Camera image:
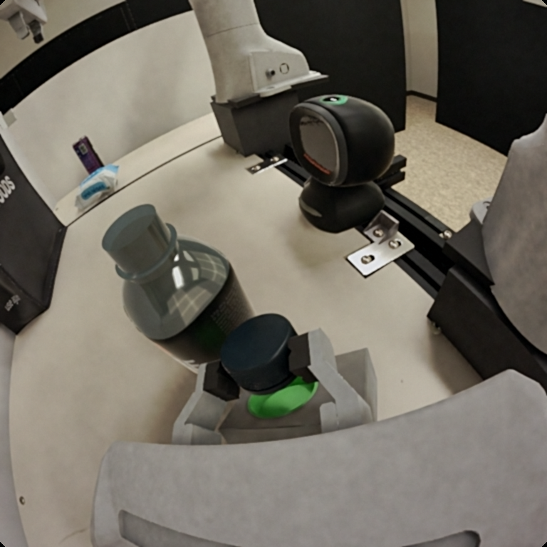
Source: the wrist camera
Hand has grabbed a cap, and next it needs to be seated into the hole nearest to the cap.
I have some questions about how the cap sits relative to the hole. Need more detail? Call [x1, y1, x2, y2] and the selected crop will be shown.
[230, 250, 460, 480]
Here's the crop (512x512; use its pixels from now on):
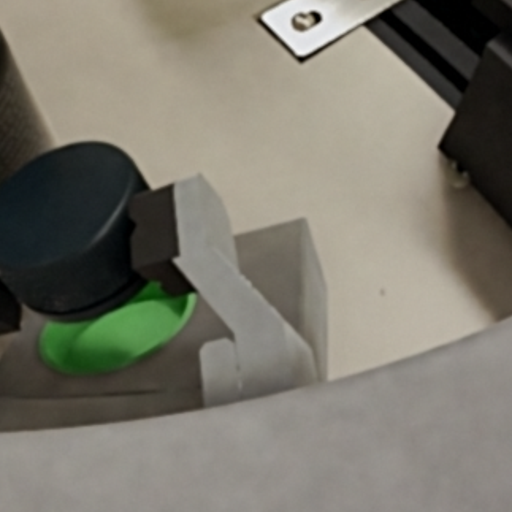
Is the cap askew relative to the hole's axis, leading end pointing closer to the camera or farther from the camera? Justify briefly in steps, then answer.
If it were straight, the cap would be seen about 65° from end-on
It's seen about 49° from end-on
Its back end leans 65 - 49 = 16° closer to the camera, so its leading end points farther from the camera
Answer: farther
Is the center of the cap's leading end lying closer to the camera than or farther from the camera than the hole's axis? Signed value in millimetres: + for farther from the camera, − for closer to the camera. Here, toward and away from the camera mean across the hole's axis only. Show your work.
Leading end at [91, 253], hole at [115, 316]
Gap along the axis ≈ 30.0 mm
Pushed straight in, it lands at [138, 347]
Its miss has a component of 38.1 px closer to the camera
Scale that way ≈ 2.05 px/mm
Offset = 38.1 / 2.05 = 18.6 mm
Answer: -18.6
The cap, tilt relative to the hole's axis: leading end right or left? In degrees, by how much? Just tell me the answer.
right, 7 degrees
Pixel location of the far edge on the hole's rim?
[99, 284]
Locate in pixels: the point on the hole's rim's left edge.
[45, 349]
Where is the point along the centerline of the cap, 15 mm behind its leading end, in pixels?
[60, 210]
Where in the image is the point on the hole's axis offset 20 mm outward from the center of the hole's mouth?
[86, 260]
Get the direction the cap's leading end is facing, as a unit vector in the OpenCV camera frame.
[0.43, 0.80, 0.41]
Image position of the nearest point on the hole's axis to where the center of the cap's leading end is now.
[71, 229]
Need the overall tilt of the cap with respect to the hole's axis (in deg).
17 degrees
